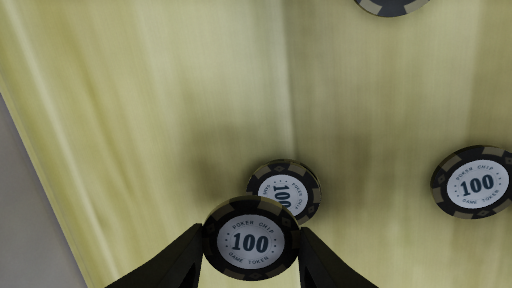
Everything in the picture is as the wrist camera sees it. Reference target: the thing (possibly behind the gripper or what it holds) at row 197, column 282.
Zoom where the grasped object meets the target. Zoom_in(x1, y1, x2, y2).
zoom_in(170, 98, 360, 288)
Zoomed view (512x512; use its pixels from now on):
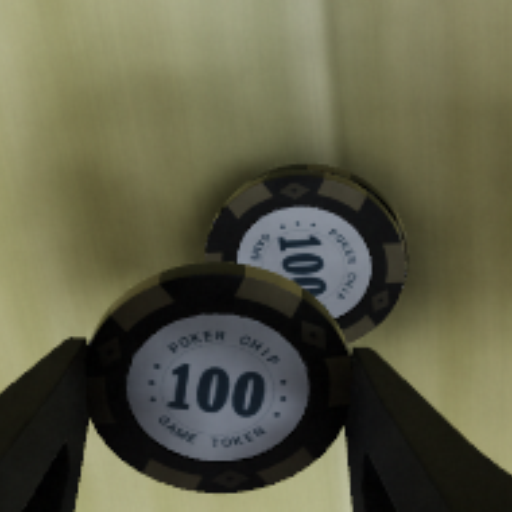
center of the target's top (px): [303, 267]
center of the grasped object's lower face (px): [218, 376]
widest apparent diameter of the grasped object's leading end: 265 px
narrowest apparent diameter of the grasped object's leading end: 215 px
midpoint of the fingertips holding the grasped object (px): [218, 375]
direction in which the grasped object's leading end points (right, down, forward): [0.01, -0.35, 0.94]
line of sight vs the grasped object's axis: 40 degrees
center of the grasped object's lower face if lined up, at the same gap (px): [291, 402]
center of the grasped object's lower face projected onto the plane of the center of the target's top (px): [248, 247]

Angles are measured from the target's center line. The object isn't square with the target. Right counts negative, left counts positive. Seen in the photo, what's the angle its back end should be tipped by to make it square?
7°

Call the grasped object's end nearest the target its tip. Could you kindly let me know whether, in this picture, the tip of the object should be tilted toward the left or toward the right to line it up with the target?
The tip should be tilted toward the right.

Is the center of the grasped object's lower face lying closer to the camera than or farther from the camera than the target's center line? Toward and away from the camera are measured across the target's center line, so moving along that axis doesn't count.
closer

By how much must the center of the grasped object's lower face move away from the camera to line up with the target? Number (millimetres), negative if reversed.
2
